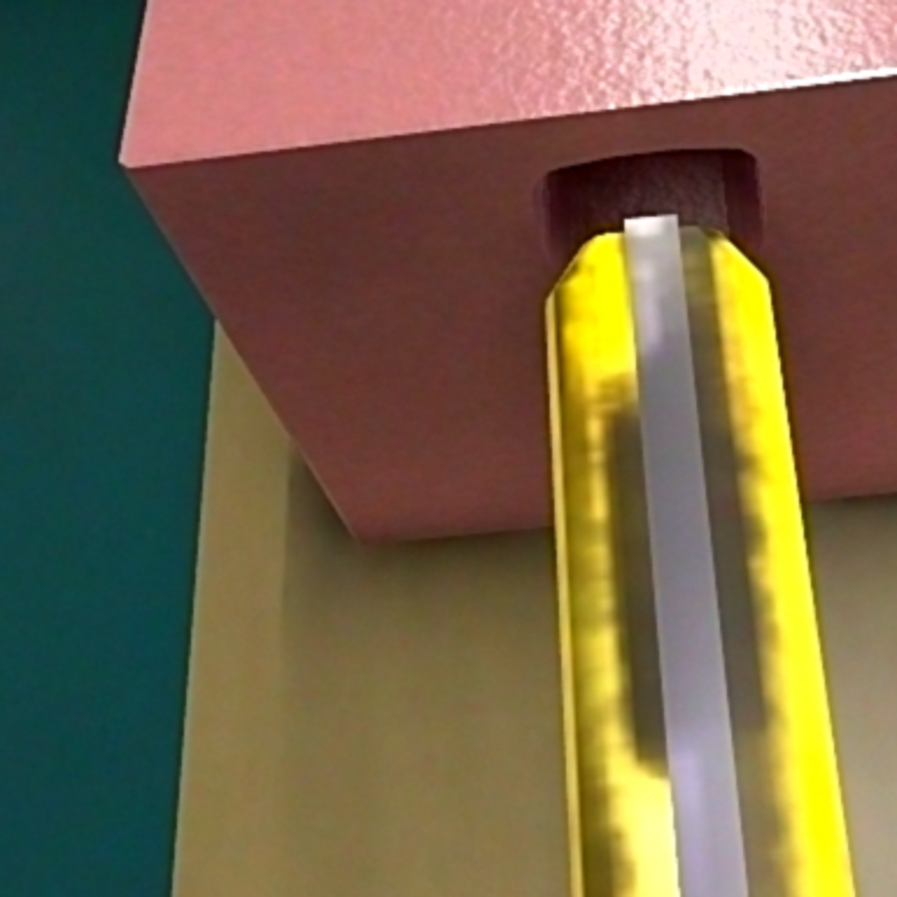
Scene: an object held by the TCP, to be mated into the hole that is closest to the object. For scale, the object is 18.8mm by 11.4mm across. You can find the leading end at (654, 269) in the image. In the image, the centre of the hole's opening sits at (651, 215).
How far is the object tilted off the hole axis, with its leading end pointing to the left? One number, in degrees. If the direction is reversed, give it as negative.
1

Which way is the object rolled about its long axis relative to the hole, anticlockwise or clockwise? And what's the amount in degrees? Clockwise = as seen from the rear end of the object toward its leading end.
3° clockwise

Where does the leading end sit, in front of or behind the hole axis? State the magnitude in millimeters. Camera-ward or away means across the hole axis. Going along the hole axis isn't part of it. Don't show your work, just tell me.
5 mm in front

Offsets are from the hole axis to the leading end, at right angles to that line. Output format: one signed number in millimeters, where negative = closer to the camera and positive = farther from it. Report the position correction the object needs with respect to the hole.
5

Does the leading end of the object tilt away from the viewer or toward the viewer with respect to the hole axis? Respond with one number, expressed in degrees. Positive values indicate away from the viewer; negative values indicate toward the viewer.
-1

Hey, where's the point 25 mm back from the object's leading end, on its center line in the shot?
(676, 511)

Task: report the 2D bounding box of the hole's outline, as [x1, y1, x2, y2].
[532, 148, 765, 278]

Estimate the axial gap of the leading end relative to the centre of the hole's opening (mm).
11

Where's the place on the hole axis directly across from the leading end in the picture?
(657, 307)

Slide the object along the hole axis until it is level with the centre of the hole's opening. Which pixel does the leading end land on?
(647, 175)
